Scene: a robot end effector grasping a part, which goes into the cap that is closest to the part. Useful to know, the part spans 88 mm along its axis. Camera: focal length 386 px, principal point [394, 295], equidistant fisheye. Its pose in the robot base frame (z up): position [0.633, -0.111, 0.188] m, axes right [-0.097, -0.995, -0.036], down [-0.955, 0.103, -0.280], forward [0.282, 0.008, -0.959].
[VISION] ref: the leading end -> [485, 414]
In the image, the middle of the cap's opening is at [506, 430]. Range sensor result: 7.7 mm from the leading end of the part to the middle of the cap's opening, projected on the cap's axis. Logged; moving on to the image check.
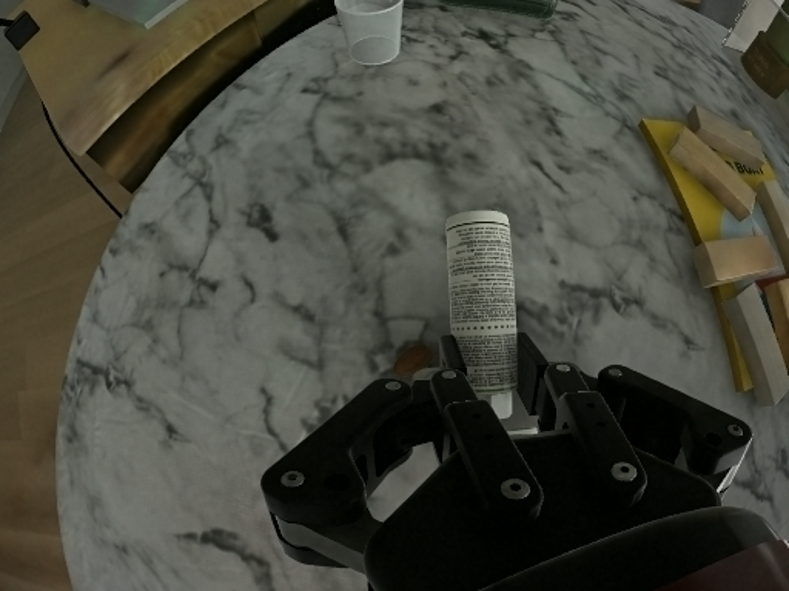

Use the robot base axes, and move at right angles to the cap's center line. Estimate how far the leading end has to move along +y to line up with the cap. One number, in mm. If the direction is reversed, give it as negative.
-9.3
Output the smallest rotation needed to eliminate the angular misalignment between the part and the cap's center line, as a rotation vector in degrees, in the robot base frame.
[1, 13, 0]
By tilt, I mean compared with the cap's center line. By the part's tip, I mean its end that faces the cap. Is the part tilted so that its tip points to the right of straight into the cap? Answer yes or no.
no
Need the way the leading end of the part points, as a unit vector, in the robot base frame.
[-0.98, 0.07, -0.19]
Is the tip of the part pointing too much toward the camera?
No
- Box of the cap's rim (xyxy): [479, 427, 534, 432]
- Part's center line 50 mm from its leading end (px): [482, 302]
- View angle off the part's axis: 77.2°
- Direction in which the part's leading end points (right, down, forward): [0.03, 0.99, -0.09]
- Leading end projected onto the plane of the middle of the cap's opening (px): [486, 432]
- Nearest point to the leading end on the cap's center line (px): [506, 413]
